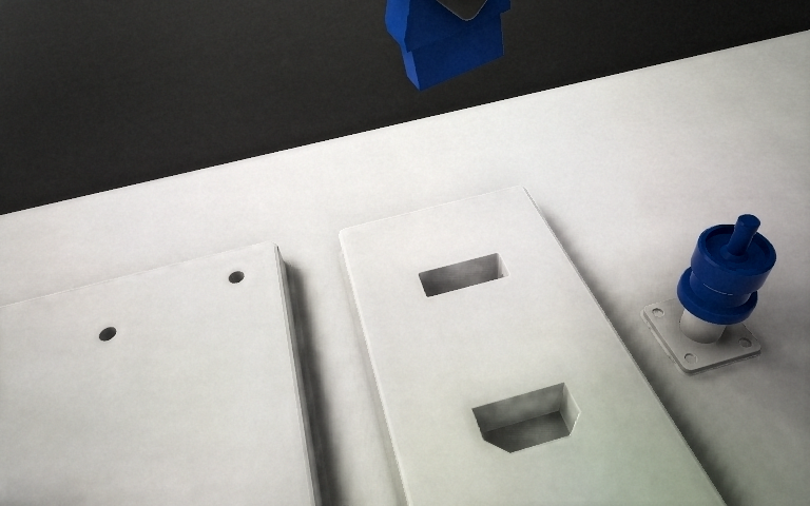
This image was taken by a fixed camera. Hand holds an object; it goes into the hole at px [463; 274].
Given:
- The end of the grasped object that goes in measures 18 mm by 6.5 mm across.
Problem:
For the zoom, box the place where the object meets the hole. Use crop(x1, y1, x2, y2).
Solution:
crop(150, 0, 600, 450)
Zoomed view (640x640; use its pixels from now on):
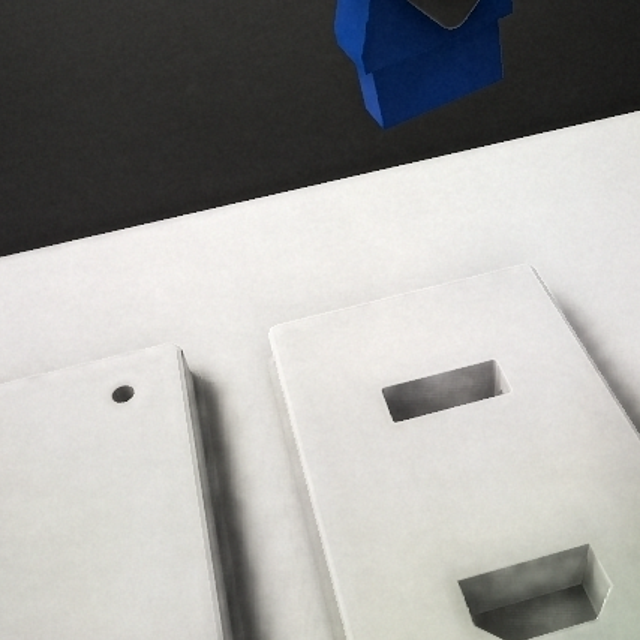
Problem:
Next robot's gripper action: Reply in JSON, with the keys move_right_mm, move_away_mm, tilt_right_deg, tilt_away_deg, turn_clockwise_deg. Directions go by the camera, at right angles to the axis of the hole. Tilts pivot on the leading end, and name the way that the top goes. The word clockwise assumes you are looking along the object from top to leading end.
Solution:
{"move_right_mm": 0.3, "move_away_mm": -16.9, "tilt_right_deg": 6, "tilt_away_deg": 4, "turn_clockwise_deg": 8}
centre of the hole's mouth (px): x=446, y=389
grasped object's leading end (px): x=434, y=93
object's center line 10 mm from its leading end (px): x=423, y=25
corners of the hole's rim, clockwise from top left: x=381, y=388, x=495, y=358, x=512, y=391, x=393, y=422
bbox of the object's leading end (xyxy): [365, 58, 503, 130]
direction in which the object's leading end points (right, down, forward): [0.20, 0.63, 0.75]
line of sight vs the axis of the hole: 41.0°
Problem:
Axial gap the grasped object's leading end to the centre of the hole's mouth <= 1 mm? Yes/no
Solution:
no
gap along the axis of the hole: 42.4 mm
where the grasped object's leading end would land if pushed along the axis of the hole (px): x=441, y=316
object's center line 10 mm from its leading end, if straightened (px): x=431, y=22
